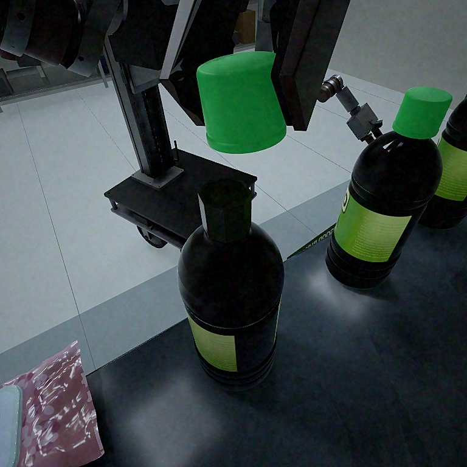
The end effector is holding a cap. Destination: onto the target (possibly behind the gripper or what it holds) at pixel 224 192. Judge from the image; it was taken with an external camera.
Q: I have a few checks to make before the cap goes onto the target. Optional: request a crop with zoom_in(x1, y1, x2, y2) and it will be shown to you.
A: zoom_in(140, 20, 360, 240)
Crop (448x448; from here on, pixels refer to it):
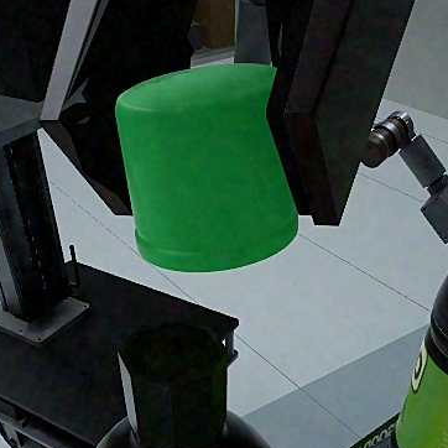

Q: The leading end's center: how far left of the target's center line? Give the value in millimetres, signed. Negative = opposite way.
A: -10

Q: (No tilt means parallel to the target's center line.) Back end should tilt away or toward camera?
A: toward

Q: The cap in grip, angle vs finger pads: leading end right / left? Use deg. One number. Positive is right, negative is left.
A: 0

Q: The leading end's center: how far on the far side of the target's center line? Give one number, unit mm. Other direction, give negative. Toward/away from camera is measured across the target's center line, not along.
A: -3

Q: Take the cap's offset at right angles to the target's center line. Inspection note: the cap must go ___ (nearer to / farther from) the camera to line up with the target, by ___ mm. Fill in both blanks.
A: Farther from, 3 mm

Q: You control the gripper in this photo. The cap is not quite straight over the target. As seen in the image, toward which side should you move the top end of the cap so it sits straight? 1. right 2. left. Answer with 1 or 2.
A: 1

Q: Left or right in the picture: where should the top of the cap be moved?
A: Right

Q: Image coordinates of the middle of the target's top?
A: x=172, y=350

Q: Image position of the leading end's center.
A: x=216, y=234

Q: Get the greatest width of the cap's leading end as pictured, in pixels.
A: 162 px

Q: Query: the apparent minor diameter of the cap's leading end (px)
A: 68 px

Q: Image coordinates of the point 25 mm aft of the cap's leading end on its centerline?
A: x=200, y=84

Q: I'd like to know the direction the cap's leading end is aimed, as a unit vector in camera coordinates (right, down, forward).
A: [0.13, 0.73, 0.67]

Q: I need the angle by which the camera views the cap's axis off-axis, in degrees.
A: 67 degrees

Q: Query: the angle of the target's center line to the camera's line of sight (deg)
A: 52 degrees

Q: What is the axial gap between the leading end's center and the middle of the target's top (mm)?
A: 29 mm

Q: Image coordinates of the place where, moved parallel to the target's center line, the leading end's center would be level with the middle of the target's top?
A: x=217, y=356
